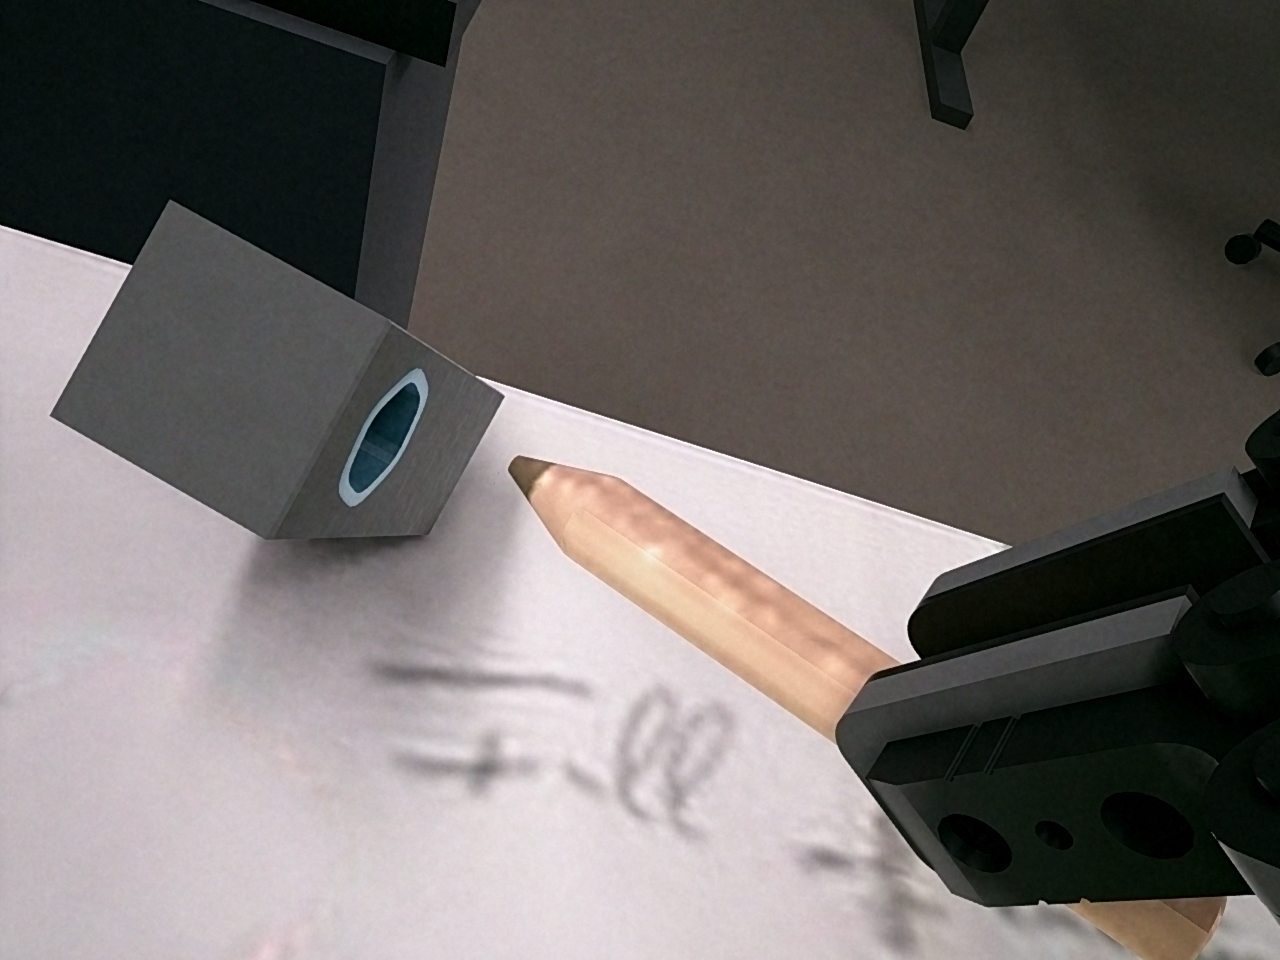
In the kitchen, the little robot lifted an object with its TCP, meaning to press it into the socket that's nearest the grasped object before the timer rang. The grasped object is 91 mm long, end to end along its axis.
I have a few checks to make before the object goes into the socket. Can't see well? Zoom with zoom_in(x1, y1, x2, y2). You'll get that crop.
zoom_in(200, 60, 880, 740)
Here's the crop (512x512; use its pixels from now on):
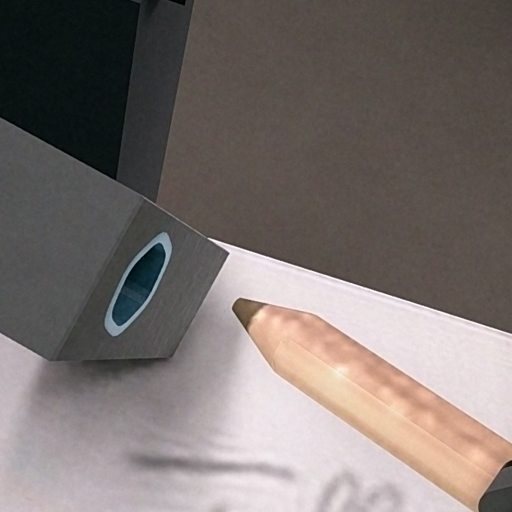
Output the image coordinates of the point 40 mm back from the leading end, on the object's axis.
(435, 438)
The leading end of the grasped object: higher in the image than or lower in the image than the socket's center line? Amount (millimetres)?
higher, 5.3 mm
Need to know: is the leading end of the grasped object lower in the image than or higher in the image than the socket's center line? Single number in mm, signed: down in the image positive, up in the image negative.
-5.3
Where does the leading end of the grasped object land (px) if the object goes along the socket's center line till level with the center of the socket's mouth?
(138, 249)
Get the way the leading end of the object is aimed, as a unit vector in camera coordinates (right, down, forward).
[-0.80, -0.52, 0.30]
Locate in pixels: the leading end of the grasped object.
(236, 304)
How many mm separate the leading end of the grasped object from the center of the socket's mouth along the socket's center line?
19.4 mm
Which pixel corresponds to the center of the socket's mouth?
(139, 284)
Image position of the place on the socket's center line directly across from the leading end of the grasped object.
(231, 335)
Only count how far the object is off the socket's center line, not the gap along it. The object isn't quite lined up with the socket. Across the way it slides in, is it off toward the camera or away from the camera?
toward
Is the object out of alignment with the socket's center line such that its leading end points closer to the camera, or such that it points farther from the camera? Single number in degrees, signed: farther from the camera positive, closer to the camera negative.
13
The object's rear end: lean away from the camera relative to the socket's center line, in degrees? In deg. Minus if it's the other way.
-13
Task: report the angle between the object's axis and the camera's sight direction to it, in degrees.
66 degrees
